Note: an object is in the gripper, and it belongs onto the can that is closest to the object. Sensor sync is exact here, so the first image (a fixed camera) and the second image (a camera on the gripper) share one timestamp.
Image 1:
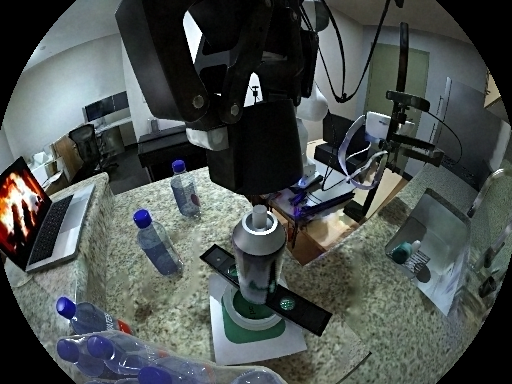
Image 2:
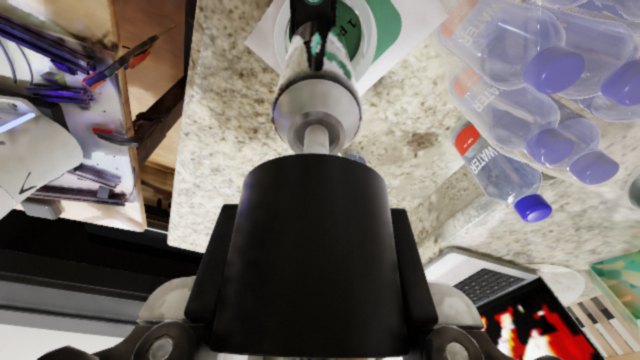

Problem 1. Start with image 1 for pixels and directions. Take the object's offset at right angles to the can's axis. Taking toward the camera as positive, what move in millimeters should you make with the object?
-2.4 mm
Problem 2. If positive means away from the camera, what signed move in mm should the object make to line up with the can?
+2.4 mm
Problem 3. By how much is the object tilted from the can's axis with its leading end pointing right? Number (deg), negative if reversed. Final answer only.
12
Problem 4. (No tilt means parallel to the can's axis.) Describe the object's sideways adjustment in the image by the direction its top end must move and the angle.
Right, 12°
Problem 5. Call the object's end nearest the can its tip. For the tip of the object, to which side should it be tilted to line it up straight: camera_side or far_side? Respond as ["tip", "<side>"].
["tip", "far_side"]
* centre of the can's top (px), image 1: x=259, y=208
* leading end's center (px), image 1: x=265, y=176
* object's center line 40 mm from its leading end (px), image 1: x=253, y=117
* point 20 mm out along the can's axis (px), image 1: x=260, y=188
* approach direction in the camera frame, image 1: [0.00, 0.80, 0.60]
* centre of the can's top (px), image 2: x=316, y=154
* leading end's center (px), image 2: x=315, y=195
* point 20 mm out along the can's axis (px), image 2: x=315, y=183
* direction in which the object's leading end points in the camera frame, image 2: [0.02, -0.85, 0.53]
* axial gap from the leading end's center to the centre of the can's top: 31.1 mm
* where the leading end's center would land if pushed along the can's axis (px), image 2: x=316, y=146
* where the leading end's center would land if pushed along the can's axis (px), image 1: x=264, y=211
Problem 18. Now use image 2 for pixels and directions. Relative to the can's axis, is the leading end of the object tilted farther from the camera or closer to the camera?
closer
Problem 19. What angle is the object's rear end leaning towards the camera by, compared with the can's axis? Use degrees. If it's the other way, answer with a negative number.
-16
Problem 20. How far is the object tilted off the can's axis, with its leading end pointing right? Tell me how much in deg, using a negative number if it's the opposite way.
1
